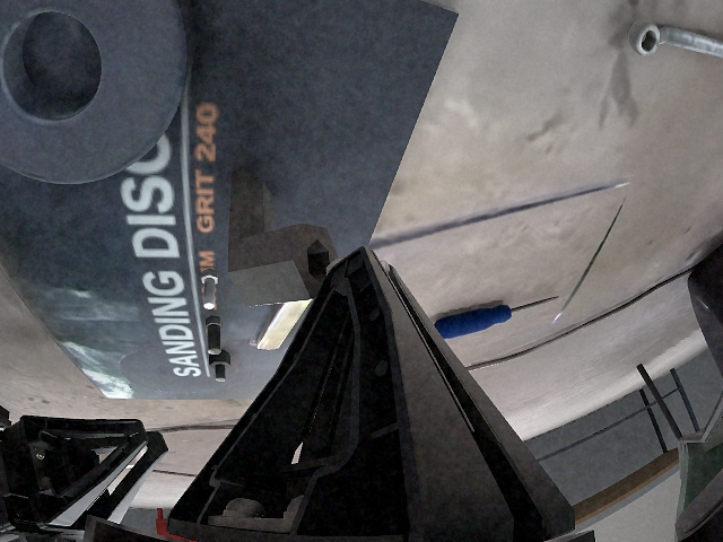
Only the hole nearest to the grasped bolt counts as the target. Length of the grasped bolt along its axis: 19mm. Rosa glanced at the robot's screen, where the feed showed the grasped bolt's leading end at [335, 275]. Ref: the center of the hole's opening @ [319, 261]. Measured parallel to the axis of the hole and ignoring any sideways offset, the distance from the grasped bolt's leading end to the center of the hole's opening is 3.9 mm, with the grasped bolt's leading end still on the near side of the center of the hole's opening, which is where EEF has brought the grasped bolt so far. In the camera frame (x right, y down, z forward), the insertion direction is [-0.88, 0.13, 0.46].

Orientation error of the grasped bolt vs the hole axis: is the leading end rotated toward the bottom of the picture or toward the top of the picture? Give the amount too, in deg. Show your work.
Leading end at [335, 275]
10 mm back along its center line: [359, 272]
If it were straight, that would be at [364, 271]
The difference has a component of 0.1 px toward the bottom of the picture
At about 3.46 px/mm, that's 0.1 / 3.46 = 0.0 mm
Its rear end leans asin(0.0 / 10) = 0° that way
Final answer: 0°

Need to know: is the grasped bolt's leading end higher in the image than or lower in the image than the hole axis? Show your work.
Leading end at [335, 275], hole at [319, 261]
Gap along the axis ≈ 3.9 mm
Pushed straight in, it lands at [324, 277]
Its miss has a component of 16.4 px toward the bottom of the picture
Scale that way ≈ 3.25 px/mm
Offset = 16.4 / 3.25 = 5.0 mm
Final answer: Lower

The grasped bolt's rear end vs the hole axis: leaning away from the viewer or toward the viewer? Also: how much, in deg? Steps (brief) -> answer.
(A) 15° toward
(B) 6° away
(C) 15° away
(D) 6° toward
If it were straight, the grasped bolt would be seen about 59° from end-on
It's seen about 44° from end-on
Its rear end leans 59 - 44 = 15° toward the viewer, so its leading end points away from the viewer
Final answer: A

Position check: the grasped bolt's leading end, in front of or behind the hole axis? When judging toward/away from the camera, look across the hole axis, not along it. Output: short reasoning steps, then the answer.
Leading end at [335, 275], hole at [319, 261]
Gap along the axis ≈ 3.9 mm
Pushed straight in, it lands at [324, 277]
Its miss has a component of 3.3 px away from the viewer
Scale that way ≈ 1.77 px/mm
Offset = 3.3 / 1.77 = 1.9 mm
Final answer: Behind

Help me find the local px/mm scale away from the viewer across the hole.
1.8

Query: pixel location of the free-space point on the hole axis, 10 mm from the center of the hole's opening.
[347, 256]

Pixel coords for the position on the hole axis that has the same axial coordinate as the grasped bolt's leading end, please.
[329, 259]
